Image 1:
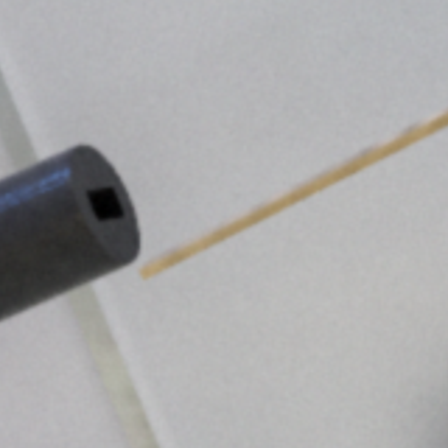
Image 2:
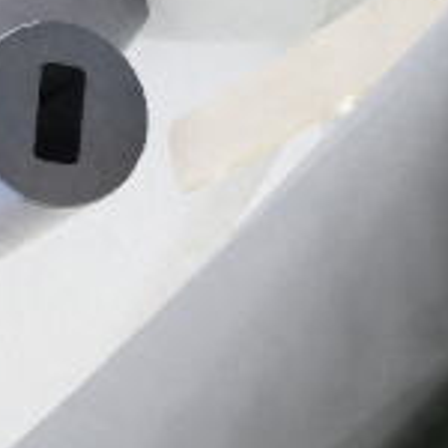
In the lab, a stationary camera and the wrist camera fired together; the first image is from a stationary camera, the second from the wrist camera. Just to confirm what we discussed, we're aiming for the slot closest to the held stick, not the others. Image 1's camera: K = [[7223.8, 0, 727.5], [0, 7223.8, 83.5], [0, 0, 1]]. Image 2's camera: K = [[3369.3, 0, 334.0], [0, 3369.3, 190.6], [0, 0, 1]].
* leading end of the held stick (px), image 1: (147, 269)
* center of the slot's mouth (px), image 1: (105, 203)
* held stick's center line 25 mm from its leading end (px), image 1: (362, 159)
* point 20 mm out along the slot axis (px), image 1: (283, 124)
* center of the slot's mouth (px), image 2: (60, 113)
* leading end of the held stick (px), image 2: (179, 159)
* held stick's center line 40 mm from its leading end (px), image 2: (403, 26)
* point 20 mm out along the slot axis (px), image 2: (167, 40)
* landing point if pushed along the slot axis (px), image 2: (166, 166)
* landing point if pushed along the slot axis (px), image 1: (124, 279)
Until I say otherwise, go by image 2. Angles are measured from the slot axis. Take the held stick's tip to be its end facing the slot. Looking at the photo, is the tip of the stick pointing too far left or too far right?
It's pointing too far right.
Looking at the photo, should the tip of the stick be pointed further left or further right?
It should be pointed further left.
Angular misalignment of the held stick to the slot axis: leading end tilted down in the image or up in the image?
up
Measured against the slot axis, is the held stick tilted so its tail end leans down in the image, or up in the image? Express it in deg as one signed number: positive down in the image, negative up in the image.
2
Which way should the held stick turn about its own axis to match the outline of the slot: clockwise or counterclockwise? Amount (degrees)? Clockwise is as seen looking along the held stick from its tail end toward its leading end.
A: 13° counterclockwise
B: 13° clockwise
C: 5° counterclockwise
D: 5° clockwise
B
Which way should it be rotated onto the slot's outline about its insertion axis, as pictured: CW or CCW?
CW
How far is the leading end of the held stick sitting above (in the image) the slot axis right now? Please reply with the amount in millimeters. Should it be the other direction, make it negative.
-3
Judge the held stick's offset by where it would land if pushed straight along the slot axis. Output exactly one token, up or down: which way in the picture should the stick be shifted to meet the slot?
up
